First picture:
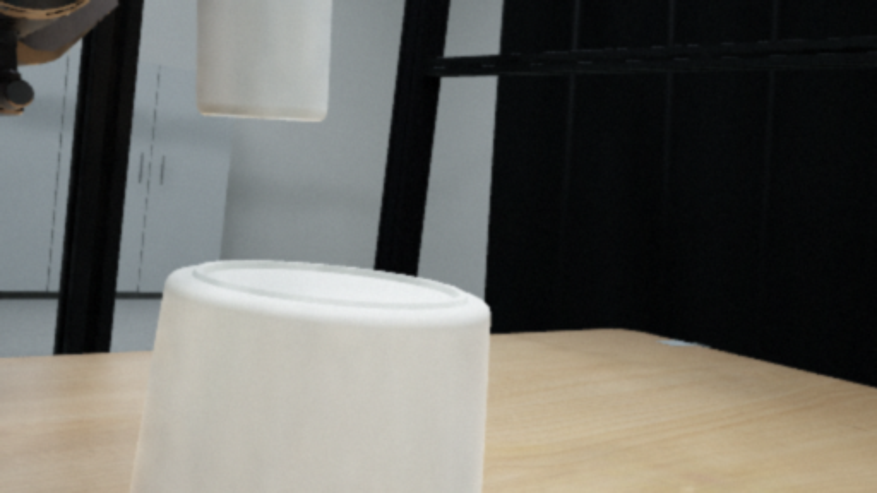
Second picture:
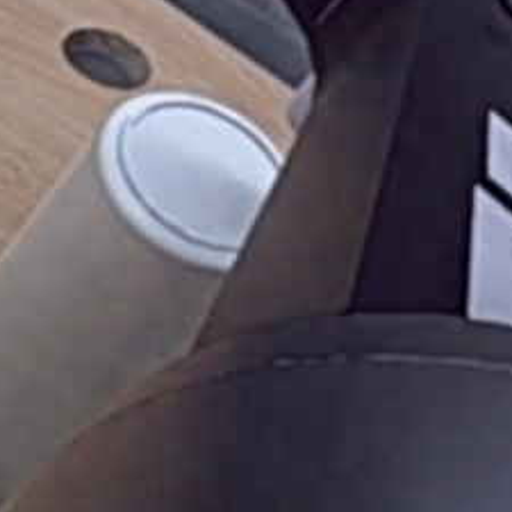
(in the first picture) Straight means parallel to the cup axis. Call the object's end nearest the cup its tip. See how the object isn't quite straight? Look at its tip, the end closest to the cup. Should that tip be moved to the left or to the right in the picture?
Left
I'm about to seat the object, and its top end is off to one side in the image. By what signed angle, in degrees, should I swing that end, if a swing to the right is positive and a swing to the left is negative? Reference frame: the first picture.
4°
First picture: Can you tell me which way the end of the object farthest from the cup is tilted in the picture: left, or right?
Left
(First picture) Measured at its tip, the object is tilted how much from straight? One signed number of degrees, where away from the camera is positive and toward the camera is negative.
+4°
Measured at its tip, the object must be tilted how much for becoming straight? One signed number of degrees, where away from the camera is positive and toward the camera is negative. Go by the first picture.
-4°
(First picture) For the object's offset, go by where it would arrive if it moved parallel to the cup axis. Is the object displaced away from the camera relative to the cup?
No
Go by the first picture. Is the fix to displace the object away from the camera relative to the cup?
Yes
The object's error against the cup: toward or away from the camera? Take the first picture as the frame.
Toward
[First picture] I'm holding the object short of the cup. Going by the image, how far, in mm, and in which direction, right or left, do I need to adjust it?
17.0 mm, right
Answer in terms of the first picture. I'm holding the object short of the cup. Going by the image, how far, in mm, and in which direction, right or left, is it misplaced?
17.0 mm, left
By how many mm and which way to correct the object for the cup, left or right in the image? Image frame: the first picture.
17.0 mm right
